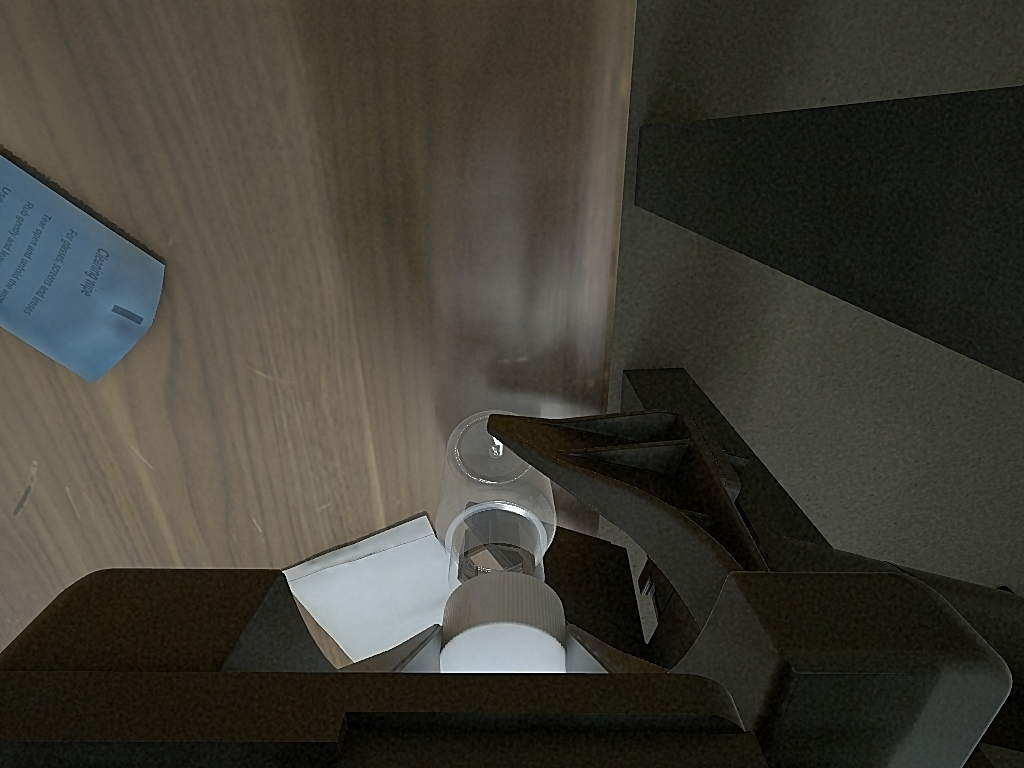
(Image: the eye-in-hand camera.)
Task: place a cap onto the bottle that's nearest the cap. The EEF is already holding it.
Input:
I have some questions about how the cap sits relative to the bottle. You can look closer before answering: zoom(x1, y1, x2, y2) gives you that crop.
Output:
zoom(380, 500, 580, 700)
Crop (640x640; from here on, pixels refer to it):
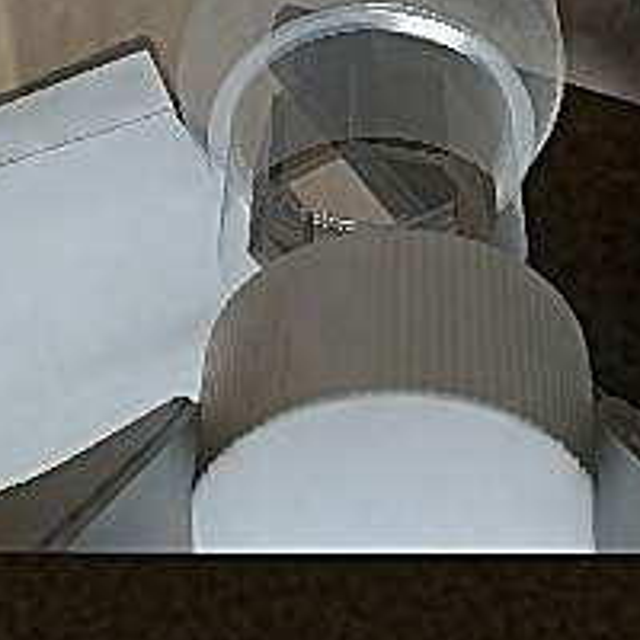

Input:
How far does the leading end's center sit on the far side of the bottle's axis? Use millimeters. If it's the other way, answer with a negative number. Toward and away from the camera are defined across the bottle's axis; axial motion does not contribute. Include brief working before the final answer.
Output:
Leading end at [396, 370], bottle at [371, 236]
Gap along the axis ≈ 15.2 mm
Pushed straight on, it lands at [394, 249]
Its miss has a component of 13.9 px further from the camera
Scale that way ≈ 7.13 px/mm
Offset = 13.9 / 7.13 = 1.9 mm
So: 1.9

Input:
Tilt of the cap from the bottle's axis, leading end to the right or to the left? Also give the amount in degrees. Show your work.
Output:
Leading end at [396, 370]
10 mm back along its center line: [395, 462]
If it were straight, that would be at [397, 462]
The difference has a component of 2.1 px to the left
At about 11.0 px/mm, that's 2.1 / 11.0 = 0.2 mm
Its rear end leans asin(0.2 / 10) = 1° that way, so its leading end points to the right
So: 1 degree right
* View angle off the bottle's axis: 45 degrees
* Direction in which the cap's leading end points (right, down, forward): [-0.01, -0.43, 0.90]
